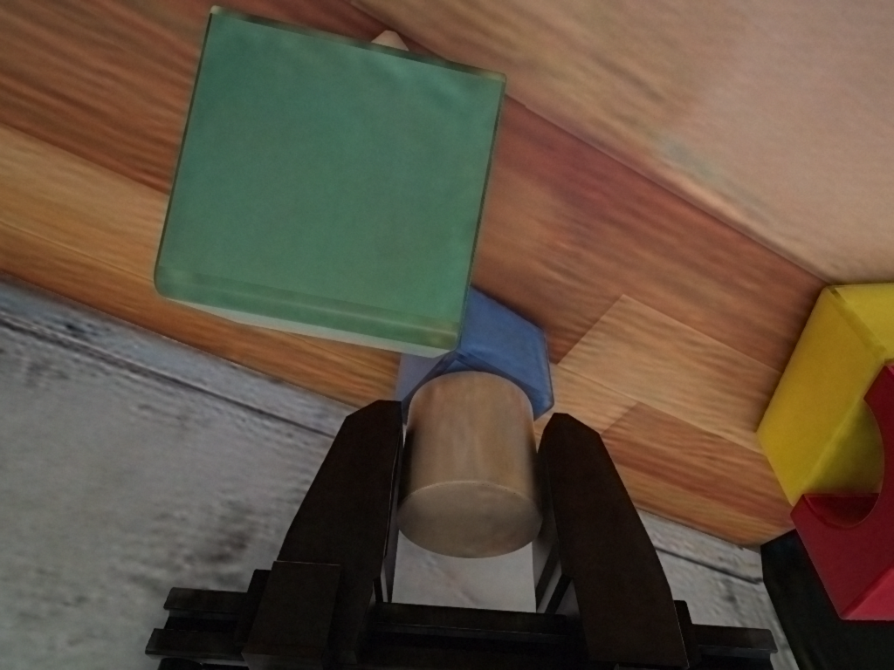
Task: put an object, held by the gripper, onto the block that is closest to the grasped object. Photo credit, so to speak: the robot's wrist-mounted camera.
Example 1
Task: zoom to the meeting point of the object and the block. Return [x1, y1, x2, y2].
[340, 300, 620, 580]
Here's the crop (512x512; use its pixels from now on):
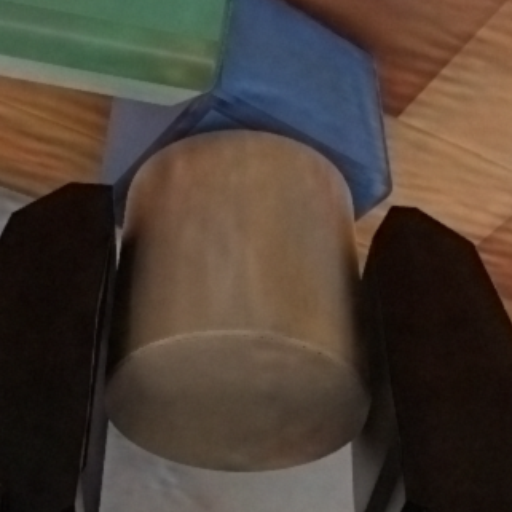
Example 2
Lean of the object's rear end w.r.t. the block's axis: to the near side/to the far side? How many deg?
Far side, 0.1°
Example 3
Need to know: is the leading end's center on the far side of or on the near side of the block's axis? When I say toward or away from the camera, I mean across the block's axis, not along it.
Near side
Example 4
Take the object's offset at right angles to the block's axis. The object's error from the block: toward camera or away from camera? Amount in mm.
Toward camera, 2.4 mm.
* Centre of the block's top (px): (240, 206)
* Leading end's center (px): (239, 206)
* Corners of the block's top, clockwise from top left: (206, 94), (397, 193), (268, 298), (90, 219)
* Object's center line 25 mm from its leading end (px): (235, 379)
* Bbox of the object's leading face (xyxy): [127, 126, 351, 274]
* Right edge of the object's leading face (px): (351, 209)
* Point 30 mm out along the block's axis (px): (235, 415)
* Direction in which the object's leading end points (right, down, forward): [0.05, -0.66, 0.75]
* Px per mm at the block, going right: 7.5
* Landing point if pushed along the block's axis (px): (239, 195)
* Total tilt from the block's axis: 0.2°
